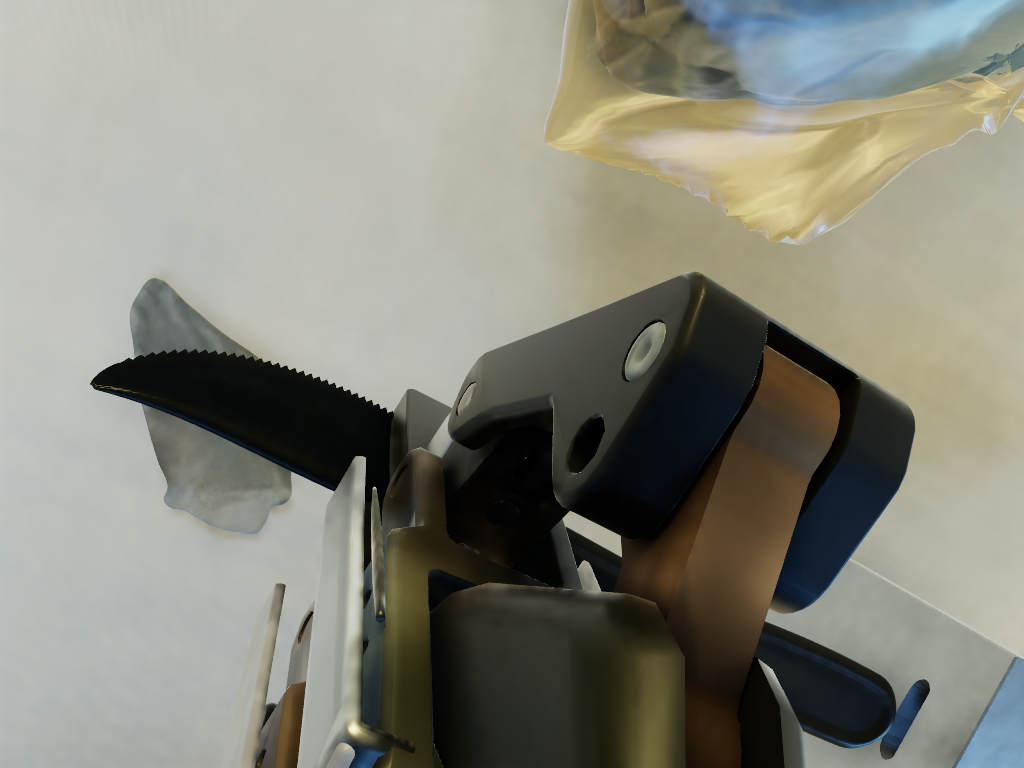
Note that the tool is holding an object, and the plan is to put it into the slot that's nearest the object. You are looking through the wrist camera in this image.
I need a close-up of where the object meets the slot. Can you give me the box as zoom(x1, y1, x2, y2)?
zoom(730, 478, 1020, 768)
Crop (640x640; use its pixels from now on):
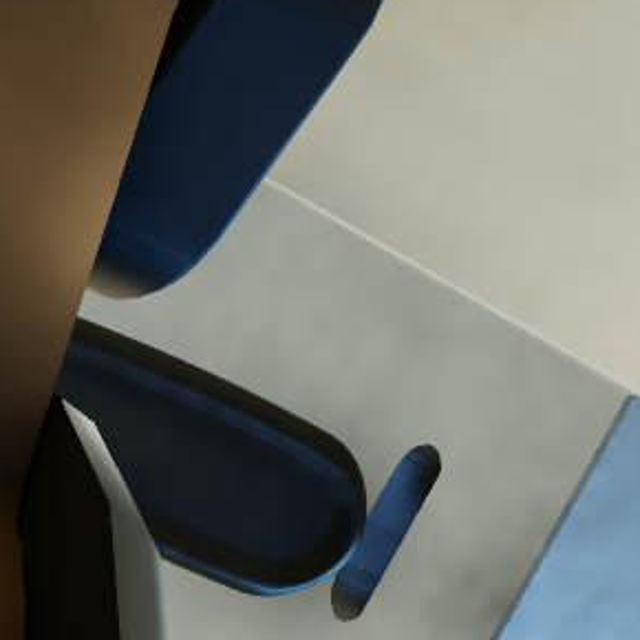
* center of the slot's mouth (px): (383, 530)
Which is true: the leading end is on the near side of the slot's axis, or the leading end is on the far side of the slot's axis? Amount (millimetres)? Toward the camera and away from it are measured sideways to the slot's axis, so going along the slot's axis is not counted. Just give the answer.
near side, 4.9 mm
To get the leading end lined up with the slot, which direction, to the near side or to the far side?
far side
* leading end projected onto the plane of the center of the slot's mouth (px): (407, 570)
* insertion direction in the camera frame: [0.85, 0.45, 0.27]
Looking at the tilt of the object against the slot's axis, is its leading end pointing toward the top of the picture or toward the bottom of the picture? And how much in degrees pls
down, 0.6°
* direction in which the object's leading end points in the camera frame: [0.85, 0.46, 0.25]
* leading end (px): (351, 543)
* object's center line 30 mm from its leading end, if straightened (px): (137, 441)
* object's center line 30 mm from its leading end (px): (136, 437)
